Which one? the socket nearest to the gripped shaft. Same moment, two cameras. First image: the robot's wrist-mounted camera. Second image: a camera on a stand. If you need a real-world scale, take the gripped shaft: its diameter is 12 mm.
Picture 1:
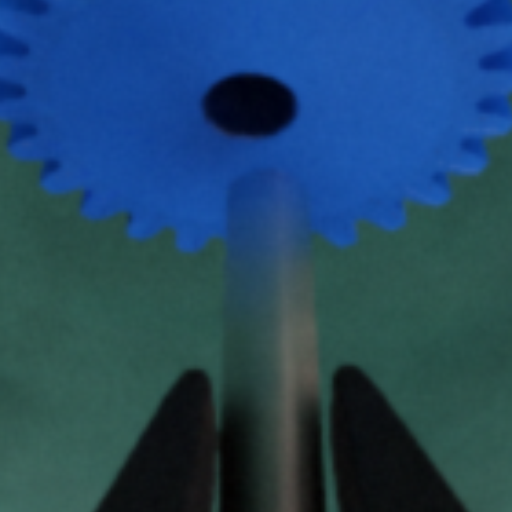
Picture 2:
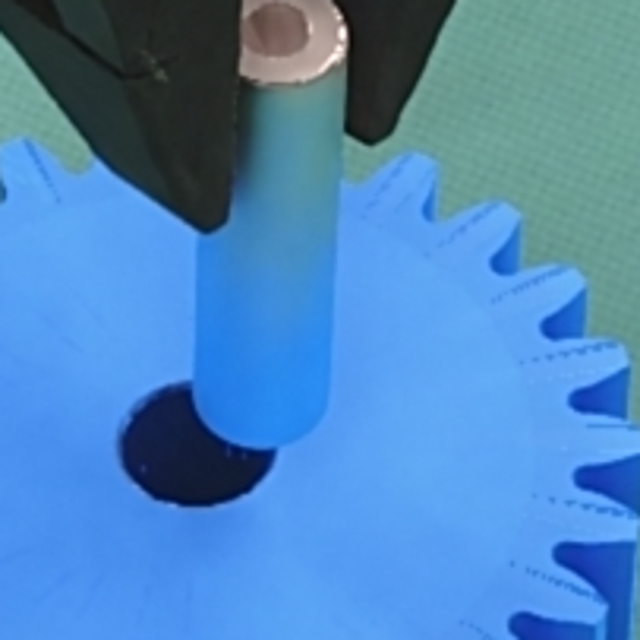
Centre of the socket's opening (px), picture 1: [249, 108]
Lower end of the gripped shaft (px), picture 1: [267, 191]
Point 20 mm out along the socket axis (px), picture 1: [249, 217]
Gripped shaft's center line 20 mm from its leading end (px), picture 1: [269, 320]
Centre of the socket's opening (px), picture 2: [196, 443]
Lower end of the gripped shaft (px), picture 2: [261, 396]
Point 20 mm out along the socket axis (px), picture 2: [194, 299]
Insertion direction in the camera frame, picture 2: [0.00, 0.64, 0.77]
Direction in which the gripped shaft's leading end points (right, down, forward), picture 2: [-0.03, 0.60, 0.80]
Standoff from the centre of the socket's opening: 10.9 mm
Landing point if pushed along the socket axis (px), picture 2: [261, 474]
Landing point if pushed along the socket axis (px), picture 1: [266, 135]
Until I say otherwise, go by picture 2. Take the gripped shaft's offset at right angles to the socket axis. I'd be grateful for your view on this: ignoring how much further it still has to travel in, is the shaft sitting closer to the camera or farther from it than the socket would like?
closer
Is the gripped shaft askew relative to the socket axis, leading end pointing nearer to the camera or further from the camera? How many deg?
3° further
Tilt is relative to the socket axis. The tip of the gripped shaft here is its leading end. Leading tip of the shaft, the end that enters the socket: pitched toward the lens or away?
Away
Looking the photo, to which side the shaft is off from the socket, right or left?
Right
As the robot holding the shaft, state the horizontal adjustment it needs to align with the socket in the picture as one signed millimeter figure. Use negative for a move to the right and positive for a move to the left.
+5.7 mm
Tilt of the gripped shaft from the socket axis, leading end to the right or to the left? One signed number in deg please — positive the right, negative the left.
-1
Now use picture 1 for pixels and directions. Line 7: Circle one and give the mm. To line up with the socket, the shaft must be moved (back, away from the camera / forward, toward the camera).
Forward, toward the camera, 6.2 mm
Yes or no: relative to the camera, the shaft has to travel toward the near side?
Yes
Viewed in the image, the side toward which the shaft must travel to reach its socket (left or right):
Left
